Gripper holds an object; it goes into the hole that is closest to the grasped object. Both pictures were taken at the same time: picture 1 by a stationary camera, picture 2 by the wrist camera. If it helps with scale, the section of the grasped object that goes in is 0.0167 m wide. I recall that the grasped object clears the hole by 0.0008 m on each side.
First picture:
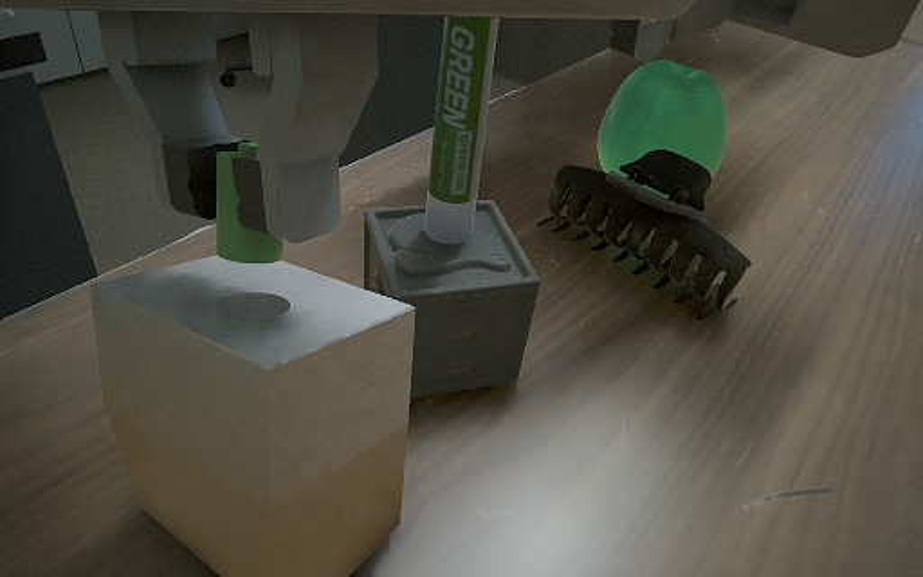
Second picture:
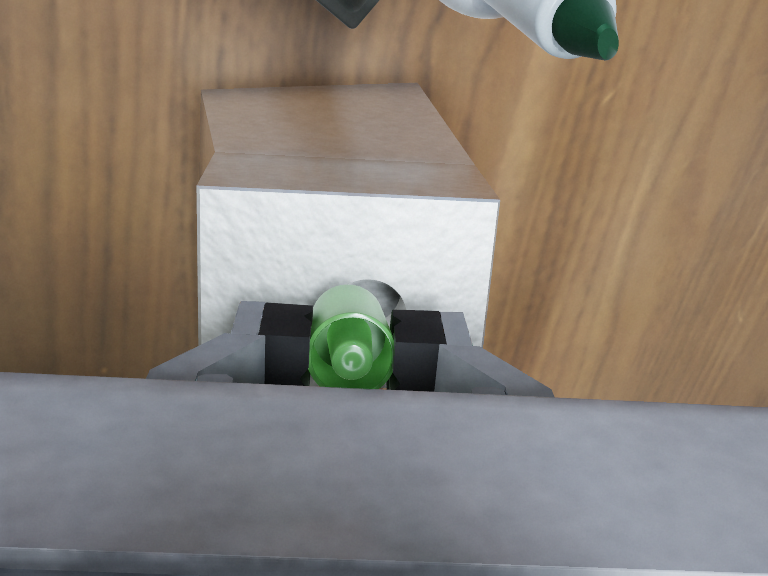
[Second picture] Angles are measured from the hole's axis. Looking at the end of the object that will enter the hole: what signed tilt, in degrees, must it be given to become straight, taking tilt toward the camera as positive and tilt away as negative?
6°

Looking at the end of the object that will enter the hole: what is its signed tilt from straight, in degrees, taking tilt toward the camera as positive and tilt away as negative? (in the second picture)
-6°

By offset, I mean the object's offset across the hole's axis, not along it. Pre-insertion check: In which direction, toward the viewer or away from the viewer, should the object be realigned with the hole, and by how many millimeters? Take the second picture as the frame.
Away from the viewer, 5 mm

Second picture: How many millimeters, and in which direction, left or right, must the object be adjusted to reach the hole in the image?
4 mm, right
